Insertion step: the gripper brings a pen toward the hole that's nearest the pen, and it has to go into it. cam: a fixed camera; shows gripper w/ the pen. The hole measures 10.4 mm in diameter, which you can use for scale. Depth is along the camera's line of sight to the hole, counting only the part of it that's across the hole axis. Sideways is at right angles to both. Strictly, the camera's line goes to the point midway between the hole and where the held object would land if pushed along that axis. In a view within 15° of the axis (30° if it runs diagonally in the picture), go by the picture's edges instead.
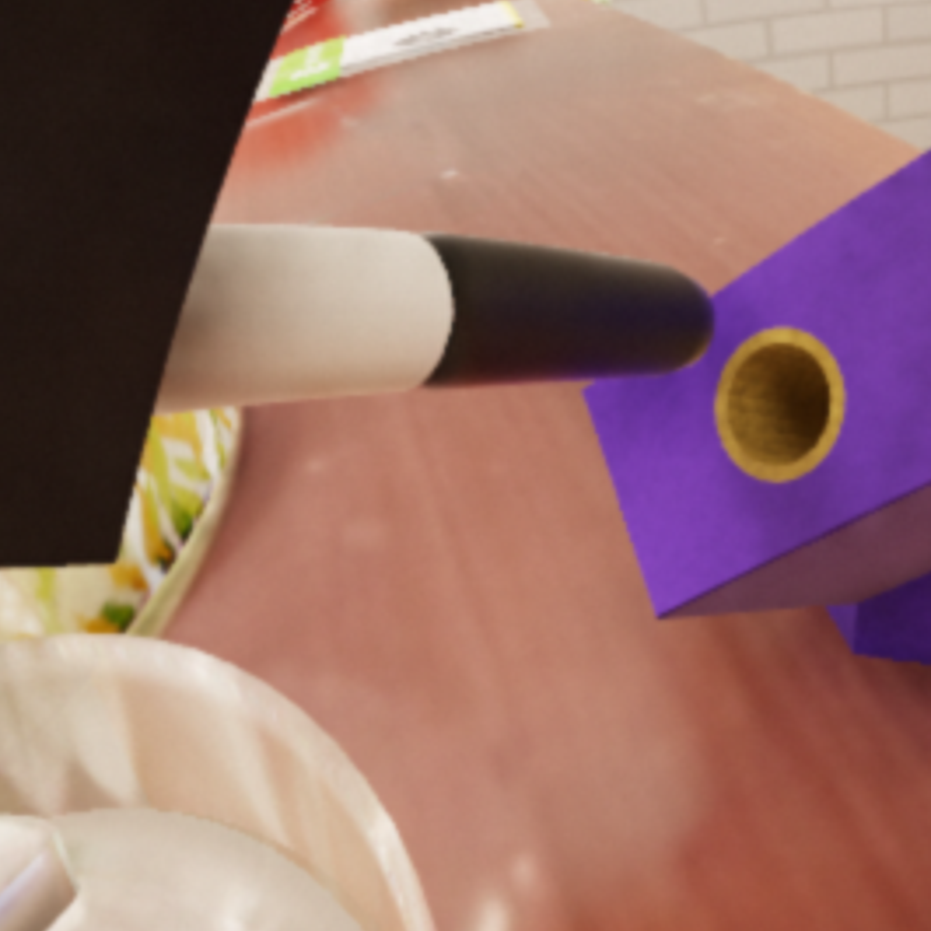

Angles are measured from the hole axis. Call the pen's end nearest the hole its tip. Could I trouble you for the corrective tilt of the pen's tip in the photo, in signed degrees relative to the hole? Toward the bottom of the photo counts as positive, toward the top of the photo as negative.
+6°

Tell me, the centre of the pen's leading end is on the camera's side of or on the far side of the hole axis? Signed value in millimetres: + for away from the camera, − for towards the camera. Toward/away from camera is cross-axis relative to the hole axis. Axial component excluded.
+5.7

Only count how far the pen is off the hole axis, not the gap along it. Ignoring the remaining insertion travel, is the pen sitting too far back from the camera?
Yes.

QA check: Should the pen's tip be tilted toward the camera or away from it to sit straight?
The tip should be tilted 7° toward the camera.

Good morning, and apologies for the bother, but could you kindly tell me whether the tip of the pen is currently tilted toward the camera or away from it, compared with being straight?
Away

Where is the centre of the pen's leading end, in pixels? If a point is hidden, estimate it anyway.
[681, 321]

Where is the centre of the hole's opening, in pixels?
[777, 404]

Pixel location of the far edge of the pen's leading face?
[641, 315]

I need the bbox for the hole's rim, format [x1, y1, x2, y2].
[726, 342, 831, 466]

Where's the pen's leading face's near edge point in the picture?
[723, 329]

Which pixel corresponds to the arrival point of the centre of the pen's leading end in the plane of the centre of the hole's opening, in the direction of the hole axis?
[736, 335]

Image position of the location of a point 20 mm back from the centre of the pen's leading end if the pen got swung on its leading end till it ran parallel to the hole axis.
[486, 280]
